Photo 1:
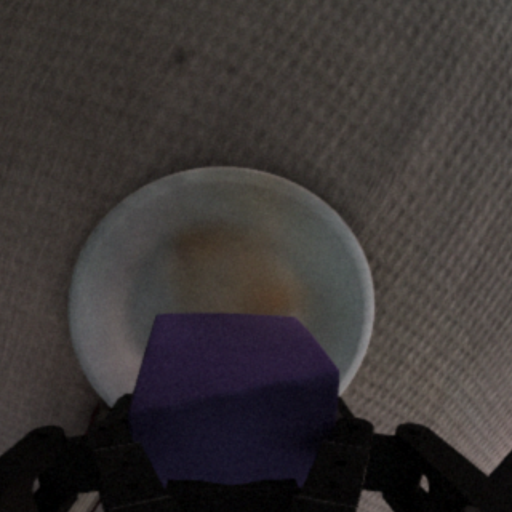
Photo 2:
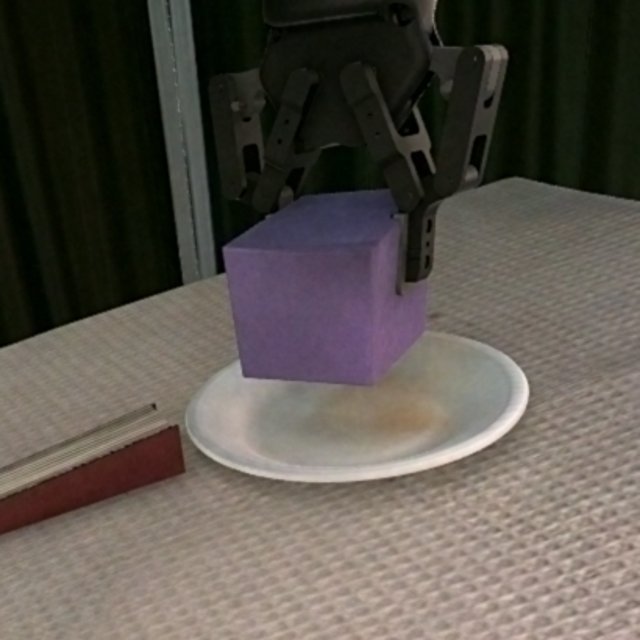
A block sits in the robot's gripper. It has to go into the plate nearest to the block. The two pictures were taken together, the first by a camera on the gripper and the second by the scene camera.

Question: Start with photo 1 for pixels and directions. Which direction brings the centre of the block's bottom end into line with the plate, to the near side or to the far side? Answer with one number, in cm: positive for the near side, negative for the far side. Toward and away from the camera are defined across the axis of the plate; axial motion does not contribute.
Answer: 1.0
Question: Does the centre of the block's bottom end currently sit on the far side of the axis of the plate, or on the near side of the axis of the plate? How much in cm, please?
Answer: Far side, 1.0 cm
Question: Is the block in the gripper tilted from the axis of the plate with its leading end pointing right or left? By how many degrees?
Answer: Right, 1°
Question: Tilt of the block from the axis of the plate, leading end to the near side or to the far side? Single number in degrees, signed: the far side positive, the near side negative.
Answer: -3
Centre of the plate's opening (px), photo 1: [218, 332]
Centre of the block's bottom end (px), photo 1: [223, 376]
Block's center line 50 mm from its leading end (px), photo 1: [226, 450]
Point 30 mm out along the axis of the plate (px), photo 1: [220, 359]
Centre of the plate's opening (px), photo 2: [343, 395]
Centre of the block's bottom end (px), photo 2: [335, 354]
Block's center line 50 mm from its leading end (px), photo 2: [326, 262]
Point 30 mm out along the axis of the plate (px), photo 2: [341, 343]
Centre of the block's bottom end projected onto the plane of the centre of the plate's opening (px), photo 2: [337, 404]
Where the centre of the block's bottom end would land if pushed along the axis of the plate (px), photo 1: [221, 348]
